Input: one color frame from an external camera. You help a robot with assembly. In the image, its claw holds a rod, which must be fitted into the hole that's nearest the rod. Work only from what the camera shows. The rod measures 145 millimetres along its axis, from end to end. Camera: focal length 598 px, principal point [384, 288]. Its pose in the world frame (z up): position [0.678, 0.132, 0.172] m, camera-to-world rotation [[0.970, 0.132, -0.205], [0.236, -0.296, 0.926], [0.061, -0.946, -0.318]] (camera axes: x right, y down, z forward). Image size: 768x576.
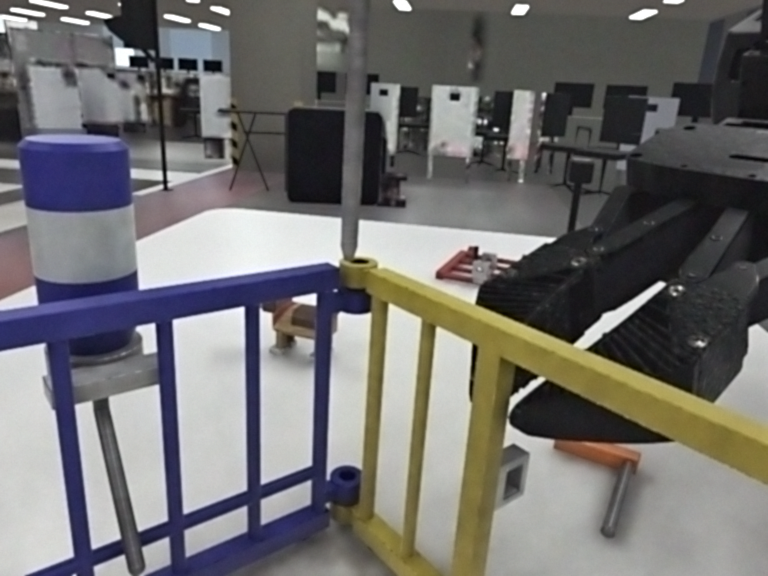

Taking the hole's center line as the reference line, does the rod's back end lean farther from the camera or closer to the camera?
closer

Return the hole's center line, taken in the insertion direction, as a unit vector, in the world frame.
[0.00, 0.00, -1.00]

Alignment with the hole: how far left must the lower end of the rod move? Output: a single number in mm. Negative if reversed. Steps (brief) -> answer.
Leading end at [348, 259], hole at [358, 261]
Gap along the axis ≈ 1.9 mm
Pushed straight in, it lands at [348, 265]
Its miss has a component of 10.3 px left
Scale that way ≈ 2.86 px/mm
Offset = 10.3 / 2.86 = 3.6 mm
Answer: -3.6

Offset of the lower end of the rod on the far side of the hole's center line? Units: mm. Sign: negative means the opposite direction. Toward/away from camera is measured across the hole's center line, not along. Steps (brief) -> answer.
Leading end at [348, 259], hole at [358, 261]
Gap along the axis ≈ 1.9 mm
Pushed straight in, it lands at [348, 265]
Its miss has a component of 4.4 px closer to the camera
Scale that way ≈ 0.8 px/mm
Offset = 4.4 / 0.8 = 5.5 mm
Answer: -5.5

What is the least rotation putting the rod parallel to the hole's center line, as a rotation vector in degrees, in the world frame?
[-6, -2, 0]

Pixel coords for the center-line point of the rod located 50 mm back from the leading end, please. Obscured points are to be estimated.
[355, 110]

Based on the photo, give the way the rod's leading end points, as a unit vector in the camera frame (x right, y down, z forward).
[-0.07, 0.90, 0.42]
